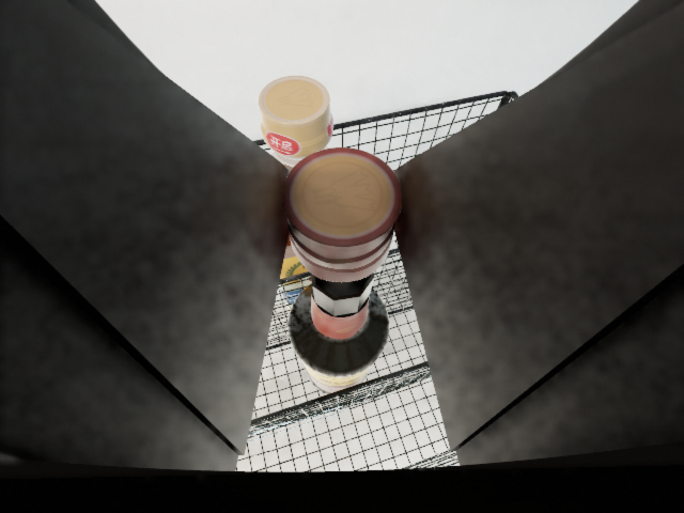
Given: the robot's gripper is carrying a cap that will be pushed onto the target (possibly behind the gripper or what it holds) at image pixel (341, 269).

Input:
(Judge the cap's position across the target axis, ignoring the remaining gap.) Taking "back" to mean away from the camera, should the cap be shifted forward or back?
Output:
back
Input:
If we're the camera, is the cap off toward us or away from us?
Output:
toward us
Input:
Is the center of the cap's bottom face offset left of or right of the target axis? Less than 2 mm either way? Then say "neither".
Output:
neither
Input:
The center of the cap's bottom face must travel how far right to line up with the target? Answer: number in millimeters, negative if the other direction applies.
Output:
0.6
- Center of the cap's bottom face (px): [341, 238]
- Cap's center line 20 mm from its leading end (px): [341, 202]
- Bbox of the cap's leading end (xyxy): [292, 198, 389, 284]
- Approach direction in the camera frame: [-0.02, 0.45, 0.89]
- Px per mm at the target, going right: 2.5
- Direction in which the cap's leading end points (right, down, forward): [-0.01, 0.44, 0.90]
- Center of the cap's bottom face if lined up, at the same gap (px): [343, 232]
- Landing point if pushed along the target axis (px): [340, 275]
